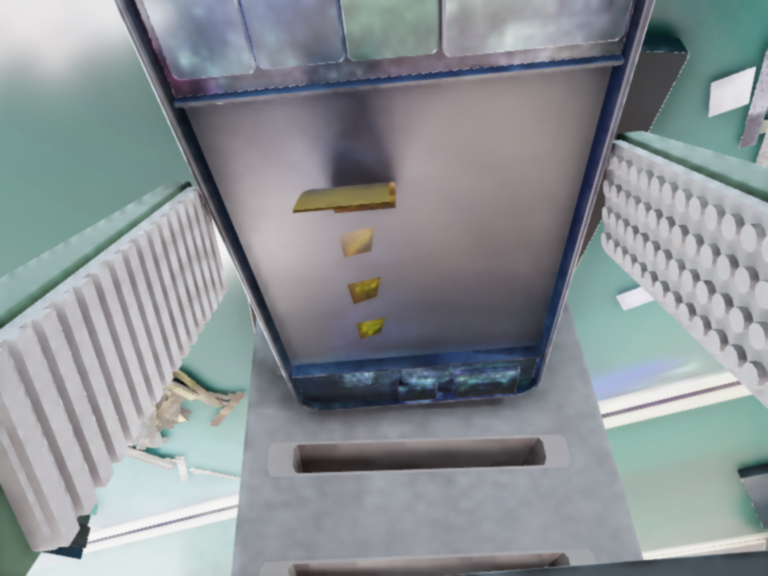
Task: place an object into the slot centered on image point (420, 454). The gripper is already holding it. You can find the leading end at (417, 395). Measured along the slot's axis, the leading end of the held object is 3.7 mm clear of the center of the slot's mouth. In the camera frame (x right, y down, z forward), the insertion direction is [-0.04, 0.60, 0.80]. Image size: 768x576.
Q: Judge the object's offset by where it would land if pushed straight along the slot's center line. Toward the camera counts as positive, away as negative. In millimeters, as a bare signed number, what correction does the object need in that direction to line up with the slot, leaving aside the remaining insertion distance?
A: 17.3
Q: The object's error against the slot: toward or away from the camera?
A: Away
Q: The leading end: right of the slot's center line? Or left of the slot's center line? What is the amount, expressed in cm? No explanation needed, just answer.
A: 0.50 cm left
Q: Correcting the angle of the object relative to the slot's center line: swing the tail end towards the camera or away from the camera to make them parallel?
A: away
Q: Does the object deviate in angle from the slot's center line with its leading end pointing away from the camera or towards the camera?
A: away
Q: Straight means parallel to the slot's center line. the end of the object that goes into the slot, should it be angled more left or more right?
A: left
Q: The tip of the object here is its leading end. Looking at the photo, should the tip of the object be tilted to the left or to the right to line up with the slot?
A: To the left.
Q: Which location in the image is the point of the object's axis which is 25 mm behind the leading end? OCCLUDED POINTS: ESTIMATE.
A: (414, 355)
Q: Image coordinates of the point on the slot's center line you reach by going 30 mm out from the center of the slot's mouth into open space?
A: (431, 412)
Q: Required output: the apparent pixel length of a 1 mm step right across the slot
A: 3.3
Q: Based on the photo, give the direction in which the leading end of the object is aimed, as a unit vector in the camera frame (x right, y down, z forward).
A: [0.08, 0.59, 0.80]
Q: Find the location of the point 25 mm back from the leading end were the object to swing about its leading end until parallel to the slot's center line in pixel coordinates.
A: (425, 355)
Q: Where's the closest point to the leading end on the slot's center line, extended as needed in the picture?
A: (421, 450)
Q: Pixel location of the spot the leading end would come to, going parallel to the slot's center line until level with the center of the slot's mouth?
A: (416, 400)
